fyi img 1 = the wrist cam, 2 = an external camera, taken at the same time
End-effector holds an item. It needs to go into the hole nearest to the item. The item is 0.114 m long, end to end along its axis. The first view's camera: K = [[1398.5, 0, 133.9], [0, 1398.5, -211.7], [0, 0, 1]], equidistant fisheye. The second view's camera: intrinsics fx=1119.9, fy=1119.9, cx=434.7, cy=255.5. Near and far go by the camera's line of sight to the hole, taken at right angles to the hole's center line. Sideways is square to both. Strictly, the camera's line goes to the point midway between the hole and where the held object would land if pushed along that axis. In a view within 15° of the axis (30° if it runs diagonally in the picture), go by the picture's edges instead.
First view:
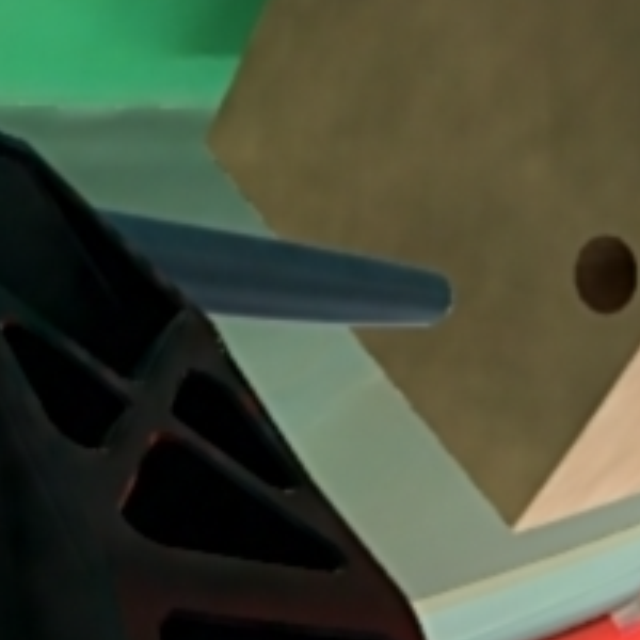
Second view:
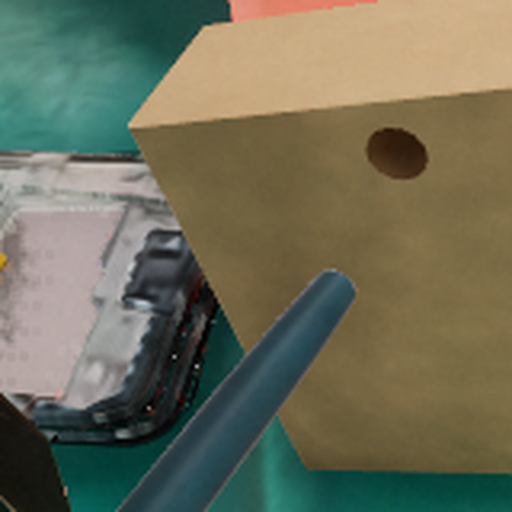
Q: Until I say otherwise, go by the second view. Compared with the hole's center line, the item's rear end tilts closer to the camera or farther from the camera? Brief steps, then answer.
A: If it were straight, the item would be seen about 47° from end-on
It's seen about 54° from end-on
Its rear end leans 54 - 47 = 7° farther from the camera, so its leading end points closer to the camera
So: Farther

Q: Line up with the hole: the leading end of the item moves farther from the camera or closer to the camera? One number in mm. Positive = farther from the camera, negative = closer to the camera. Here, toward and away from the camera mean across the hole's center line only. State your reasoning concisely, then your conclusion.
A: The second view: leading end at (340, 281), hole at (396, 154)
The first view: leading end at (435, 298), hole at (605, 274)
Let g be the gap along the axis, d the offset away from the second view's camera, and s the offset to the right in the second view
s ≈ 0.2 mm
In the second view it looks 16.0 mm out along the axis: 0.64 g + 0.77 d = 16.0
In the first view it looks 0.0 mm across the axis (down is positive): -0.99 d + 0.13 s = 0.0
Solving: g = 25.0 mm, d = 0.0 mm
So: 0.0

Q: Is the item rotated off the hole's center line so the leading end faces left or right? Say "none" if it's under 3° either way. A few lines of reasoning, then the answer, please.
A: Leading end at (340, 281)
30 mm back along its center line: (188, 477)
If it were straight, that would be at (246, 490)
The difference has a component of 58.9 px left
At about 10.34 px/mm, that's 58.9 / 10.34 = 5.7 mm
Its rear end leans asin(5.7 / 30) = 11° that way, so its leading end points right
So: Right
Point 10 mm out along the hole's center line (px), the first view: (543, 284)
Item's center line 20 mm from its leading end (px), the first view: (291, 282)
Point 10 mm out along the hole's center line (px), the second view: (375, 201)
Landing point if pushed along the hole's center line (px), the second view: (398, 155)
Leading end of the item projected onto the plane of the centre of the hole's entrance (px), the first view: (604, 274)
